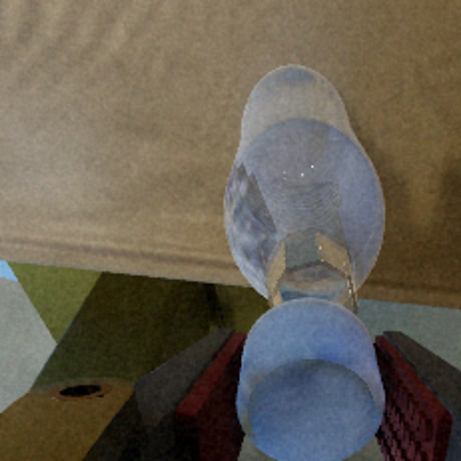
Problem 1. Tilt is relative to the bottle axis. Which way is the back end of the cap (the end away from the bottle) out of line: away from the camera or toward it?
Toward it
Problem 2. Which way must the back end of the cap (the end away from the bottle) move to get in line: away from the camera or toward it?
Away from the camera
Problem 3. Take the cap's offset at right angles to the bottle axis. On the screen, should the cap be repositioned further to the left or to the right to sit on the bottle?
It should be repositioned further to the right.
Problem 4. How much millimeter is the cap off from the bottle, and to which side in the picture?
2.5 mm to the left
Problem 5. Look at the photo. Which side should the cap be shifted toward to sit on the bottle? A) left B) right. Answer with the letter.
B
